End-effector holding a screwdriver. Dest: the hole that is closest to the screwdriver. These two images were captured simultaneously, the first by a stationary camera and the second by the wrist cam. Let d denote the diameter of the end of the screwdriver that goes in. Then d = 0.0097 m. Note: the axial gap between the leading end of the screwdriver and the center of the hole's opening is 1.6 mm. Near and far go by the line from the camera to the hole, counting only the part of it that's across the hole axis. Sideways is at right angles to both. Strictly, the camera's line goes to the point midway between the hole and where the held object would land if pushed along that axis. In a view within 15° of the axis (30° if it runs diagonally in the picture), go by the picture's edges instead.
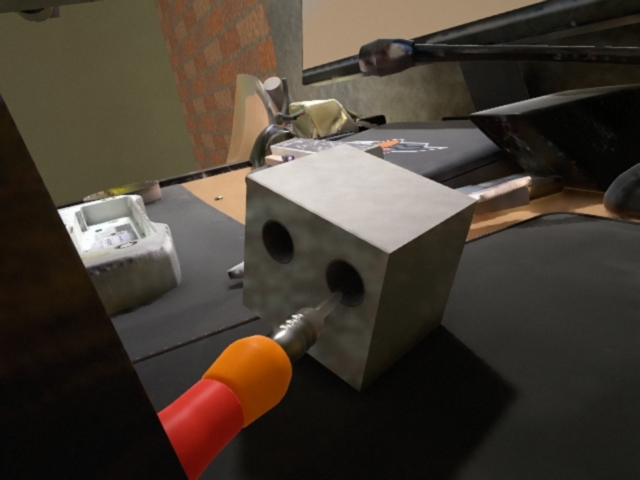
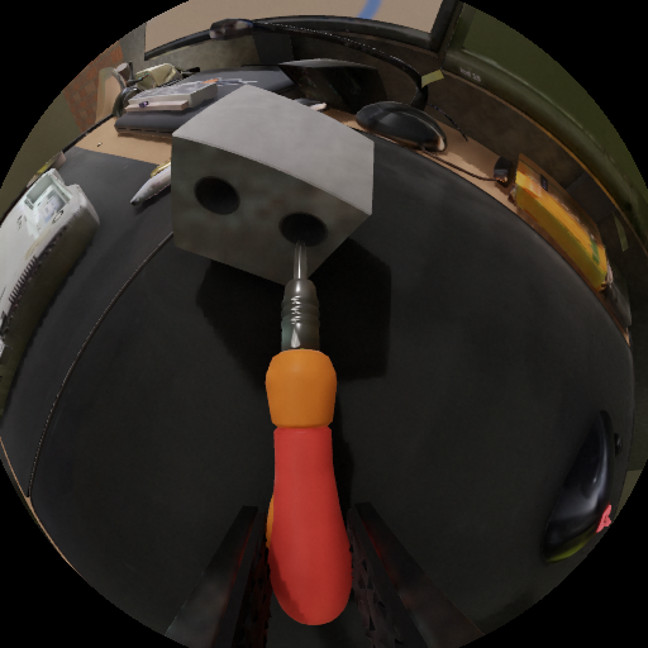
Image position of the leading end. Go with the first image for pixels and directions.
[341, 292]
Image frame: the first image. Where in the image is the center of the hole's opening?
[344, 283]
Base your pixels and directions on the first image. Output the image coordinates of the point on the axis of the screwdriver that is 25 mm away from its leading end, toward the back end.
[293, 336]
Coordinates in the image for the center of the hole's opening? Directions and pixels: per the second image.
[303, 230]
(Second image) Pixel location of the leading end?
[300, 239]
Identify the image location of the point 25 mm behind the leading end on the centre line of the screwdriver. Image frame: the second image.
[300, 315]
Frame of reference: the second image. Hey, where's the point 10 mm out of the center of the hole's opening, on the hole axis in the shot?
[295, 256]
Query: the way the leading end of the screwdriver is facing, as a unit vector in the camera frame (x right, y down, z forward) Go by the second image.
[-0.04, -0.94, 0.34]
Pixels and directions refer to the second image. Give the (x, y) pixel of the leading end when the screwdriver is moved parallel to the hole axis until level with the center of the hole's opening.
[301, 235]
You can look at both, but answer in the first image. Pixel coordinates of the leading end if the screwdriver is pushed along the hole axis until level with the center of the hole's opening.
[345, 290]
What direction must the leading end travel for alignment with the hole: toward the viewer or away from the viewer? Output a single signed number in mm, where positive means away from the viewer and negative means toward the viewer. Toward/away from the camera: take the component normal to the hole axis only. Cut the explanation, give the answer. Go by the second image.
-2.3
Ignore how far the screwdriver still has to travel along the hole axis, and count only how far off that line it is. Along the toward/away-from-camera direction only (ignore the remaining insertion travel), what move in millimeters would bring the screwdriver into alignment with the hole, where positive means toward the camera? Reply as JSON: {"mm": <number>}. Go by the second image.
{"mm": 2.3}
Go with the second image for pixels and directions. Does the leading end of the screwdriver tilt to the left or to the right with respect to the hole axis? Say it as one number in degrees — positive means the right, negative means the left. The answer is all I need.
-11
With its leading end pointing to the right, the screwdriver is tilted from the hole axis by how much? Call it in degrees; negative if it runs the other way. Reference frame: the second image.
-11
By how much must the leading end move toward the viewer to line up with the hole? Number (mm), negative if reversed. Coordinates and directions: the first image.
1.4
